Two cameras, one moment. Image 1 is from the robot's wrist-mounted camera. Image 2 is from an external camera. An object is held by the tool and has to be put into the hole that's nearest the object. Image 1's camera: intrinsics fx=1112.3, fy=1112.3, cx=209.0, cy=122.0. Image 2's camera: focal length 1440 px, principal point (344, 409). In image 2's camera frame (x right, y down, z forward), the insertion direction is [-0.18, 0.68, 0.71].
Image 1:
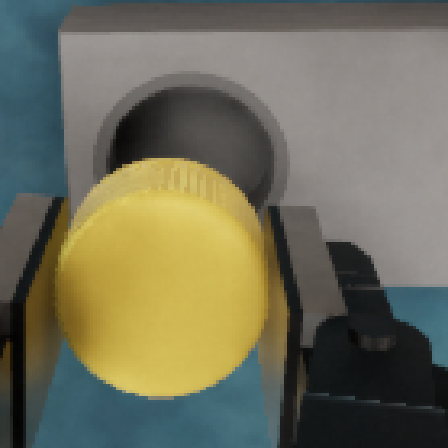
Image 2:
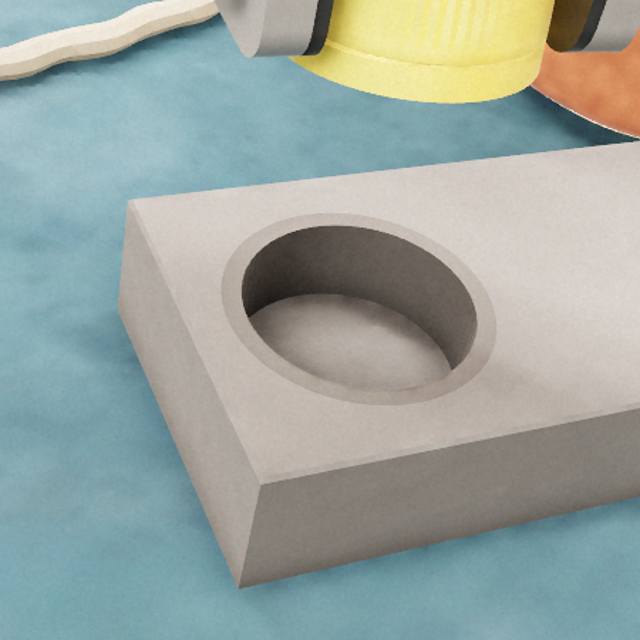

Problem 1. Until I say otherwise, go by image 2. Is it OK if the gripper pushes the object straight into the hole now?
No. Swing the object's tail end 4 degrees to the right and 9 degrees toward the viewer, pivoting on its leading end. Shift the object 2.3 mm to the right and 0.8 mm away from the viewer. Then slide it straight in.
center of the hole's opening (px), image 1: (190, 166)
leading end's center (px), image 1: (165, 255)
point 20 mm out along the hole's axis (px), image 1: (186, 210)
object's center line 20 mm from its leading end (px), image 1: (161, 297)
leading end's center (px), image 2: (404, 42)
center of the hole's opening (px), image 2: (360, 303)
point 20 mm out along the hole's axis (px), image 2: (392, 176)
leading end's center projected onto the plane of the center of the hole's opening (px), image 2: (341, 302)
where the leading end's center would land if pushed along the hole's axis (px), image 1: (177, 163)
